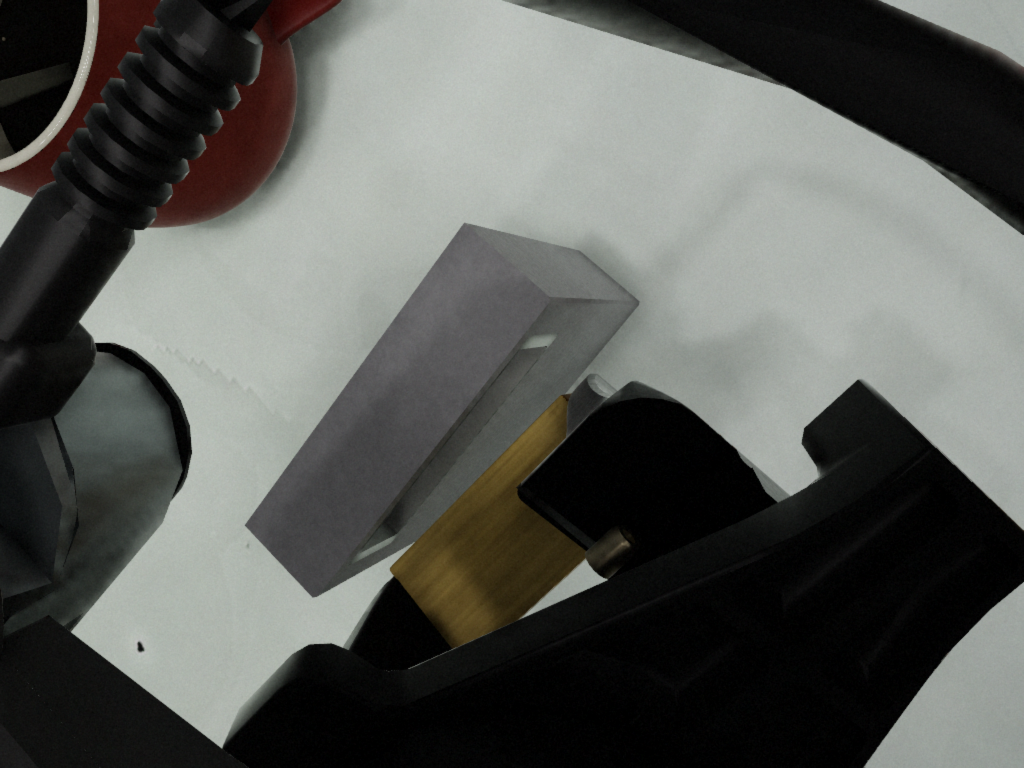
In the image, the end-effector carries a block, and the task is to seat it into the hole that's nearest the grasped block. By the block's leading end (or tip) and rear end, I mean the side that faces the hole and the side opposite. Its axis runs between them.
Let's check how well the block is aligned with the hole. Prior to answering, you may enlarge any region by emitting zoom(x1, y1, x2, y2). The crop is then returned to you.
zoom(310, 300, 720, 710)
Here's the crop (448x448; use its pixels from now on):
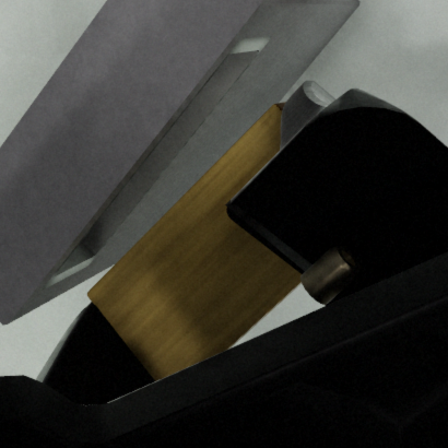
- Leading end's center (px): x=189, y=197
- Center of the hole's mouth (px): x=156, y=163
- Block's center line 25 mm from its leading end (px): x=271, y=291
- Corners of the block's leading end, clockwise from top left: x=274, y=102, x=297, y=97, x=118, y=277, x=84, y=294
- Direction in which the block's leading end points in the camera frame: [-0.65, -0.72, 0.22]
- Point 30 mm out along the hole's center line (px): x=261, y=264
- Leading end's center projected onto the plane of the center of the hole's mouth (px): x=154, y=163
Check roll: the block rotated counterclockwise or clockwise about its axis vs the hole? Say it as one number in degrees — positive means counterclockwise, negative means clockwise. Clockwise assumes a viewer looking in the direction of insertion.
0
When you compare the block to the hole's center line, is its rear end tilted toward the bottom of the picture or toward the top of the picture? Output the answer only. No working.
Down
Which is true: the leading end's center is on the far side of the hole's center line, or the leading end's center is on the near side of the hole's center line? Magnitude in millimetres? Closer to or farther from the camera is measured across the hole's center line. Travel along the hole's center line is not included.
Near side, 2 mm
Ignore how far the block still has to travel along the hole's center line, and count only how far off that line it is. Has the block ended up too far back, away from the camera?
No
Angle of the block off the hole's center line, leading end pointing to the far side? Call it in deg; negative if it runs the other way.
0
